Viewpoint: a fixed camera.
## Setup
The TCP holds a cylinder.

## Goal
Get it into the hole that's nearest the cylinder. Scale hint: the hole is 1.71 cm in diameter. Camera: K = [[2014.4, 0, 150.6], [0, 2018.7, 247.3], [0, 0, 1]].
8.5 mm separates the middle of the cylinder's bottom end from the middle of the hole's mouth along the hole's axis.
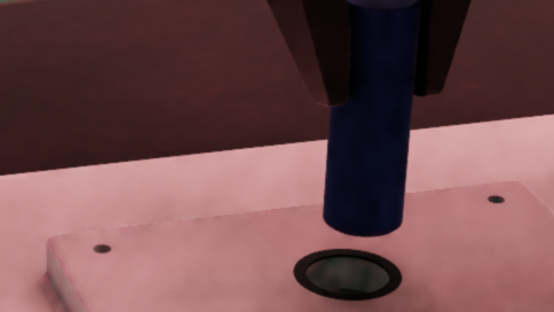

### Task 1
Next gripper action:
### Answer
Move the cylinder 2.2 mm to the left and 8.0 mm toward the viewer. Then push it straight in.
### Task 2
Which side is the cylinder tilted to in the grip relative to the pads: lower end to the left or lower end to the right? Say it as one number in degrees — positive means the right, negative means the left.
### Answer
-0.1
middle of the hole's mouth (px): (347, 273)
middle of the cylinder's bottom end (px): (362, 220)
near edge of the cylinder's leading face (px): (361, 238)
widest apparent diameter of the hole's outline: 84 px
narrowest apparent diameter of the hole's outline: 39 px
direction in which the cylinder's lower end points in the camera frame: [-0.02, 0.89, 0.45]
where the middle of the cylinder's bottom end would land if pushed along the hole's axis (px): (359, 256)
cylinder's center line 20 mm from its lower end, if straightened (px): (369, 131)
